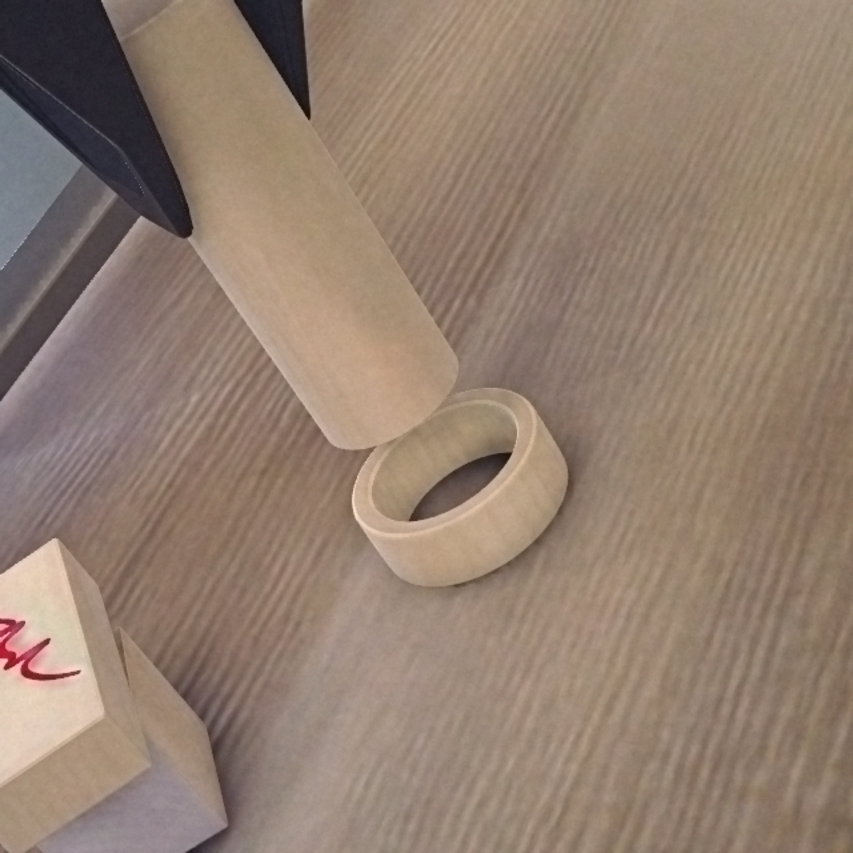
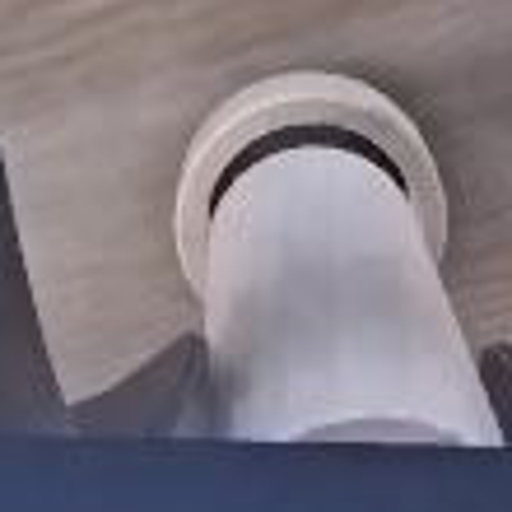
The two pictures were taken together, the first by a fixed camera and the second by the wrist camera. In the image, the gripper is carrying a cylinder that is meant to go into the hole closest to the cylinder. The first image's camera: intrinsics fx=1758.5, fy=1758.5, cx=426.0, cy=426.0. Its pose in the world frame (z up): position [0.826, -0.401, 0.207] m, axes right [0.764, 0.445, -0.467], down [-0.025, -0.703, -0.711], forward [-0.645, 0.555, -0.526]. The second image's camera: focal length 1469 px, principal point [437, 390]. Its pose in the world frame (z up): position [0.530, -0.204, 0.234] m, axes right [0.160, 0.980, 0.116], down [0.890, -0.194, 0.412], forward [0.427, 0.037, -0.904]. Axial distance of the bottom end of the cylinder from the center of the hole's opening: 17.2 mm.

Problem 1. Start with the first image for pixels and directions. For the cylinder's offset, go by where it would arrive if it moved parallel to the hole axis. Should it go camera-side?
Yes.

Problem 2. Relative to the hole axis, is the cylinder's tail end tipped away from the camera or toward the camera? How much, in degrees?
Away, 1.1°
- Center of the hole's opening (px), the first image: [441, 458]
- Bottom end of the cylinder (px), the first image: [391, 396]
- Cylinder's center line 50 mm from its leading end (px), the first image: [258, 195]
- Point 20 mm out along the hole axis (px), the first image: [393, 386]
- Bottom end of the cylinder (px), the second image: [314, 249]
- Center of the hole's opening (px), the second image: [312, 228]
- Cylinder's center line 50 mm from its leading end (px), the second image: [337, 386]
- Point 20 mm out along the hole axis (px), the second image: [317, 272]
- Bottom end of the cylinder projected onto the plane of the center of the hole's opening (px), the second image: [310, 212]
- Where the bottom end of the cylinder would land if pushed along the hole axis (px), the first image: [432, 458]
